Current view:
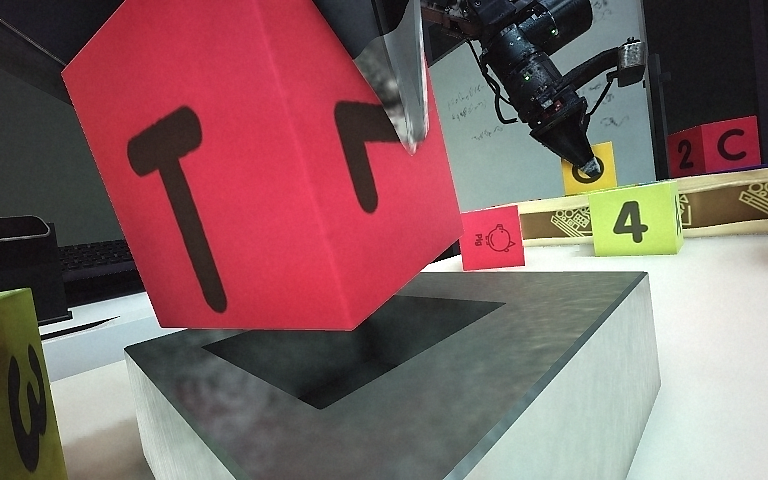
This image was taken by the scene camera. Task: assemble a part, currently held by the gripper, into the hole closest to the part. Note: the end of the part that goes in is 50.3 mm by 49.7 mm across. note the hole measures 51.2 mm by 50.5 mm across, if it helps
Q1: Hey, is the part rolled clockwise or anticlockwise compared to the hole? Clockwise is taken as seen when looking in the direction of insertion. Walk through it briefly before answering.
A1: Across its lower end, its midline runs from (255, 284) to (427, 267)
Matched to the hole, that would run from (275, 275) to (409, 280)
So it's rolled about 15° anticlockwise
So: anticlockwise

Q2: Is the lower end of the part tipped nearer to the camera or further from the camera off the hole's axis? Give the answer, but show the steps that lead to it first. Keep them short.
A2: Lower end at (326, 277)
50 mm back along its center line: (258, 45)
If it were straight, that would be at (290, 52)
The difference has a component of 12.0 px nearer to the camera
At about 2.57 px/mm, that's 12.0 / 2.57 = 4.7 mm
Its upper end leans asin(4.7 / 50) = 5° that way, so its lower end points further from the camera
So: further

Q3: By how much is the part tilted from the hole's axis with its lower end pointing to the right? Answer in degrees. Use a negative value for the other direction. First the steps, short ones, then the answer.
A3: Lower end at (326, 277)
50 mm back along its center line: (258, 45)
If it were straight, that would be at (290, 52)
The difference has a component of 28.7 px to the left
At about 4.88 px/mm, that's 28.7 / 4.88 = 5.9 mm
Its upper end leans asin(5.9 / 50) = 7° that way, so its lower end points to the right
So: 7

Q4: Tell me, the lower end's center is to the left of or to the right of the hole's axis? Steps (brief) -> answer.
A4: Lower end at (326, 277), hole at (351, 325)
Gap along the axis ≈ 11.9 mm
Pushed straight in, it lands at (335, 328)
Its miss has a component of 16.5 px to the left
Scale that way ≈ 4.43 px/mm
Offset = 16.5 / 4.43 = 3.7 mm
So: left
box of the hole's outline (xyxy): [199, 293, 507, 410]
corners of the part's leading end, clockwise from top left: (158, 329), (316, 255), (465, 234), (353, 332)
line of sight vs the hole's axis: 74 degrees
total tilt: 9 degrees
